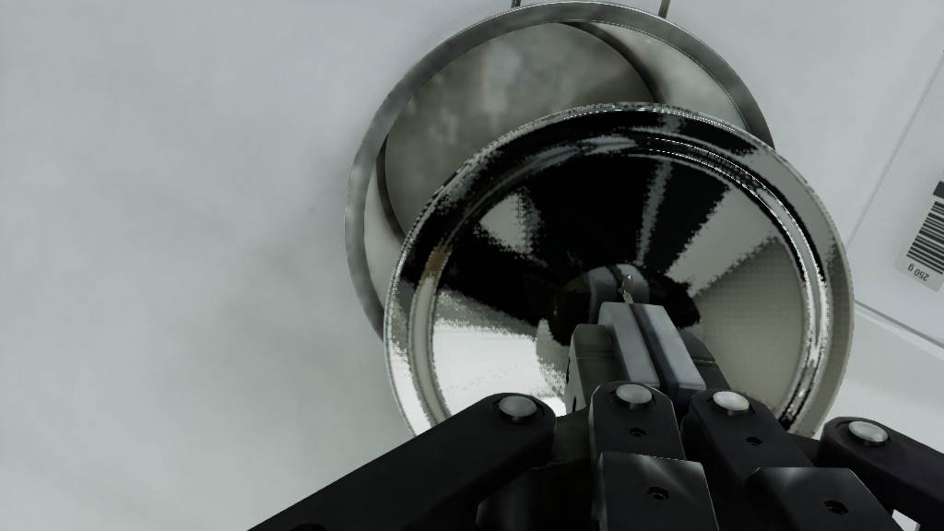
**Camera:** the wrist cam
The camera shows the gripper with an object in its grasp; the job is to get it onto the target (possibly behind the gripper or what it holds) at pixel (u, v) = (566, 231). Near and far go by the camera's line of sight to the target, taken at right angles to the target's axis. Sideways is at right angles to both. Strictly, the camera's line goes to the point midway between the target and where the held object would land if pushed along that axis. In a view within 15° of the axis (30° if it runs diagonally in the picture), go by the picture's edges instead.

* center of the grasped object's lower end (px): (616, 337)
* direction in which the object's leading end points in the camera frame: [0.01, -0.29, 0.96]
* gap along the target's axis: 1.1 cm
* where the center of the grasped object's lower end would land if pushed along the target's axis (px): (605, 318)
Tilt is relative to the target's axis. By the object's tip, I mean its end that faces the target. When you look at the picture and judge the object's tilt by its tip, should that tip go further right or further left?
The tip should go further left.
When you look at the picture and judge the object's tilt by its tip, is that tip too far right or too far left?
The tip is too far right.
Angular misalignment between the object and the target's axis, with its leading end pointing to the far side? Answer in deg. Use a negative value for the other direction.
4
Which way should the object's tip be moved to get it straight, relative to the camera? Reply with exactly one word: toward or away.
toward
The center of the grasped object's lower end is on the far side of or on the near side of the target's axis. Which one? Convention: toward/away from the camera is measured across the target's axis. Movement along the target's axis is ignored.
far side
